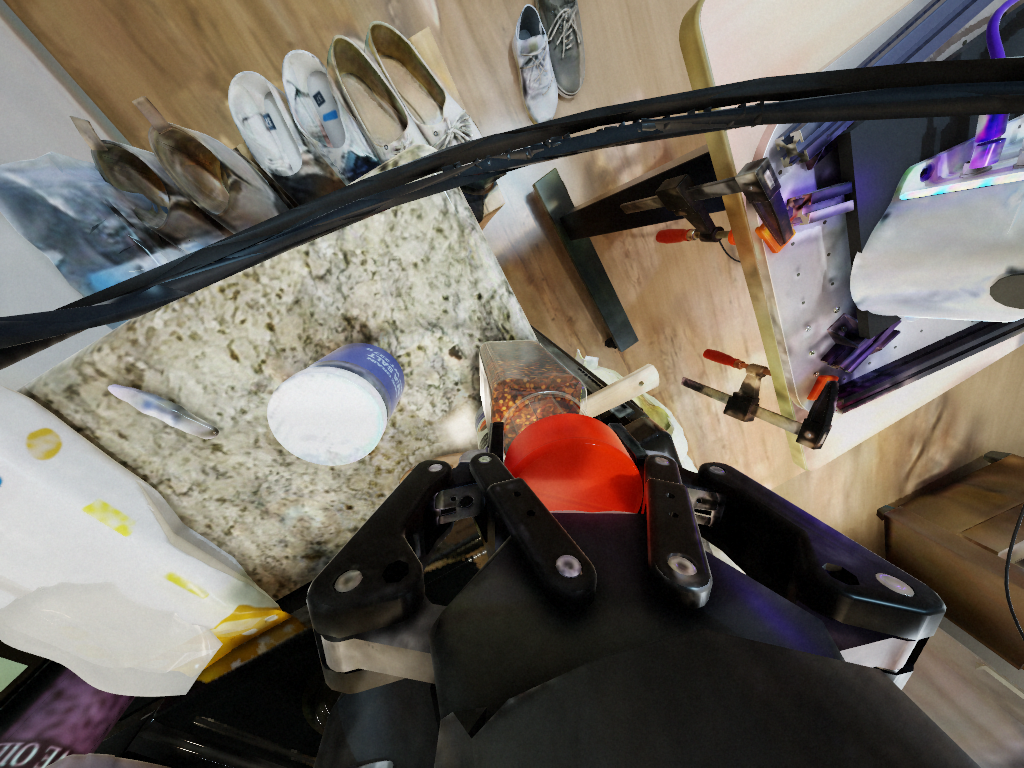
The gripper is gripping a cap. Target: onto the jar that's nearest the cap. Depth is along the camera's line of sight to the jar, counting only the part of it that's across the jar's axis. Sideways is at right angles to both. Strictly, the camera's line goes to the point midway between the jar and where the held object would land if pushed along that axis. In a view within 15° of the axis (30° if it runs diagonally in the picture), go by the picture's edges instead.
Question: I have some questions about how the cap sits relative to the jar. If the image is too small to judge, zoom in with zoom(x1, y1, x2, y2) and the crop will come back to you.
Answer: zoom(420, 300, 650, 530)
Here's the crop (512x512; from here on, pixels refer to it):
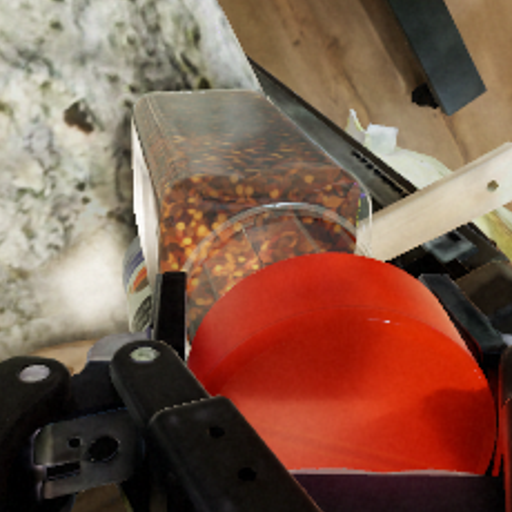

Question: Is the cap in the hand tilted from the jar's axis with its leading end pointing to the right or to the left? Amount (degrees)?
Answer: 8.7 degrees right

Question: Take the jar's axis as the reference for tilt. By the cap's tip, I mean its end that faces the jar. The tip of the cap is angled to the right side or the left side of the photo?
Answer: It is angled to the right side.

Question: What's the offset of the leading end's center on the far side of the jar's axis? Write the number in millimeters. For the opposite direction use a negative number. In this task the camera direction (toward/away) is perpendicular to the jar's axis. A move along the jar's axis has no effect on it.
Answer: -2.3

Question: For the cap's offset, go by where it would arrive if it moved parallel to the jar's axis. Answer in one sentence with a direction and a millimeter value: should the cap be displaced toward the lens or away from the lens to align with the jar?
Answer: It should be displaced 2.3 mm away from the lens.

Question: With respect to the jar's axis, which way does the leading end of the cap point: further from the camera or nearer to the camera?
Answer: Further
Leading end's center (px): (321, 372)
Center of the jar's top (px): (303, 348)
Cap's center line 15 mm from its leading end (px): (334, 422)
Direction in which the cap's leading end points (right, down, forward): [0.00, -0.36, 0.93]
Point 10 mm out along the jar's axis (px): (317, 375)
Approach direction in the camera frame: [-0.17, -0.36, 0.92]
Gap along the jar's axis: 12.3 mm
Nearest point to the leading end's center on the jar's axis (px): (321, 382)
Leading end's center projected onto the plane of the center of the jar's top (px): (302, 339)
